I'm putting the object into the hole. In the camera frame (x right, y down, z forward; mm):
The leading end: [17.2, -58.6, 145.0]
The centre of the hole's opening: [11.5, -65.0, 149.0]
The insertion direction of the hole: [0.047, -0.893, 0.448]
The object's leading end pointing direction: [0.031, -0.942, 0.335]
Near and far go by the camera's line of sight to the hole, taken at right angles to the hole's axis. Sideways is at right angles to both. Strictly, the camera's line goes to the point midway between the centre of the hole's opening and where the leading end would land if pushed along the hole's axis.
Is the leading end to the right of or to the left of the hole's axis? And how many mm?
Right, 6.0 mm

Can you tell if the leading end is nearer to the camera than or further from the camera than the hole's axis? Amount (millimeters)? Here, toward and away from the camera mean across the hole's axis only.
Nearer, 0.2 mm

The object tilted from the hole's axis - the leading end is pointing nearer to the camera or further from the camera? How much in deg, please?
Nearer, 7°
